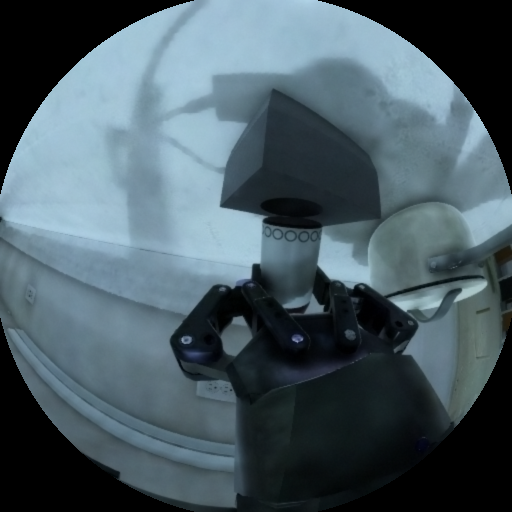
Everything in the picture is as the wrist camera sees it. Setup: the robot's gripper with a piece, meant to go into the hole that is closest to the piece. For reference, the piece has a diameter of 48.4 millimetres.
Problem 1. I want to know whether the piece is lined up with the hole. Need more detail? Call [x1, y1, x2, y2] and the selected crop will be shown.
[190, 180, 380, 370]
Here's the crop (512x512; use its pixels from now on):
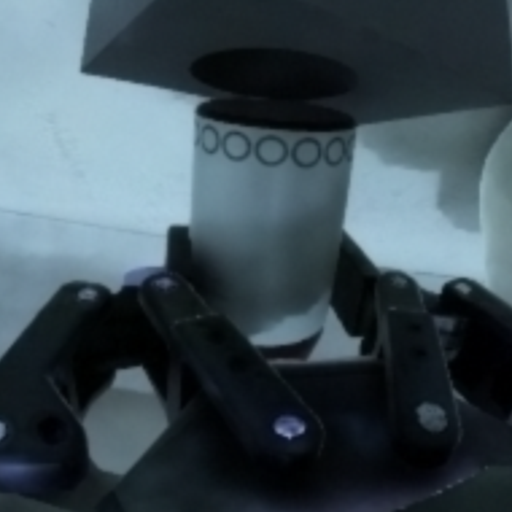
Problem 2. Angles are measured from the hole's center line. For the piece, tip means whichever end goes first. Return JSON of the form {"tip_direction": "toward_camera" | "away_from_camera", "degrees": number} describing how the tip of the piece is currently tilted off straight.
{"tip_direction": "toward_camera", "degrees": 21}
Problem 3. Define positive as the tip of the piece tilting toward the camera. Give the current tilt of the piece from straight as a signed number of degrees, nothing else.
21
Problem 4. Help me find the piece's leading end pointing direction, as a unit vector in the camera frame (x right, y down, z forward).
[0.03, -0.94, -0.34]
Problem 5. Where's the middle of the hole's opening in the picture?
[274, 77]
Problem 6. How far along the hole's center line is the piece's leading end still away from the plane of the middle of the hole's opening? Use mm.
8.7 mm
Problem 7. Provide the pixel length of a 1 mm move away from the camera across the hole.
1.0
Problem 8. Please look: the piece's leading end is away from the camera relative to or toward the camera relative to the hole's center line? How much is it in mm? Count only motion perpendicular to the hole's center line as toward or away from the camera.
Hard to tell from this view: probably between 5.0 mm toward and 7.0 mm away. A closer look or another angle would help.
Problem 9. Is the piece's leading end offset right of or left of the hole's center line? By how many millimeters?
right, 1.2 mm
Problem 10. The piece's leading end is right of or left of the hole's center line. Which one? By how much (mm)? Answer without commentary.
right, 1.2 mm
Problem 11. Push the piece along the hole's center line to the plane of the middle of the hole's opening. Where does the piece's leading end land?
[278, 80]
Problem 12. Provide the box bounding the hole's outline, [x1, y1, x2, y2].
[190, 47, 359, 99]
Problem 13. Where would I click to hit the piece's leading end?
[276, 108]
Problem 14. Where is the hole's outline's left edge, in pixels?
[190, 73]
